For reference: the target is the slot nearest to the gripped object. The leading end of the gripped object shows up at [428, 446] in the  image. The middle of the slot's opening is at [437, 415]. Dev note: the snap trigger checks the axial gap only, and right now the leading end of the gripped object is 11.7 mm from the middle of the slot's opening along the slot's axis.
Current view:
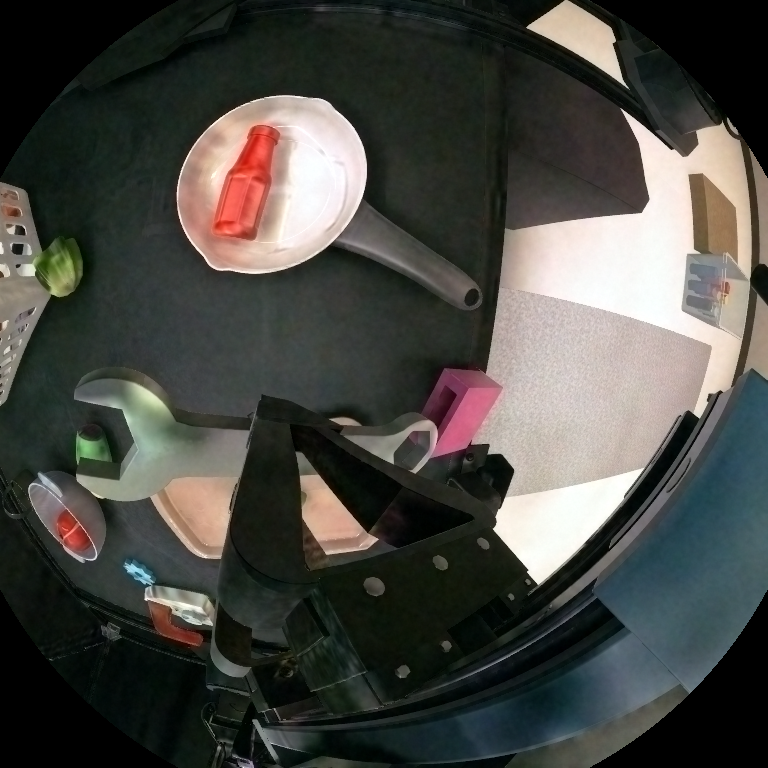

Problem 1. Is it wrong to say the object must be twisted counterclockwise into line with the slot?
Yes
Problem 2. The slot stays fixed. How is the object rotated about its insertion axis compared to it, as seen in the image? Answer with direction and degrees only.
counterclockwise 11 degrees
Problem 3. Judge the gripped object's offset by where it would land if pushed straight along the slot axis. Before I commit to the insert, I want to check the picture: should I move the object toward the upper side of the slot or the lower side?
Move it toward the upper side in the picture.
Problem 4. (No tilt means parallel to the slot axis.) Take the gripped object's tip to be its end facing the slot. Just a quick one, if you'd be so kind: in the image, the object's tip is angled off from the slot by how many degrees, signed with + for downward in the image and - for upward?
+6°
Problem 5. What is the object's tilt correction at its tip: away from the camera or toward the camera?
The tip needs 4° toward the camera.
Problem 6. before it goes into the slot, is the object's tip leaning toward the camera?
no
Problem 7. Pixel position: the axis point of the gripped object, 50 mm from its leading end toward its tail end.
[360, 448]
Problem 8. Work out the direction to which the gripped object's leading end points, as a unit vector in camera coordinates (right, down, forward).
[0.71, 0.13, 0.69]
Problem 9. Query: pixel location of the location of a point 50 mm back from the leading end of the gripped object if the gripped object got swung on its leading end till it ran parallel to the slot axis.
[356, 460]
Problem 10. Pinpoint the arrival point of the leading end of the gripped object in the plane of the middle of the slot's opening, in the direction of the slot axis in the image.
[440, 443]
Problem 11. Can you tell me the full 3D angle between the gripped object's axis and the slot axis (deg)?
8°
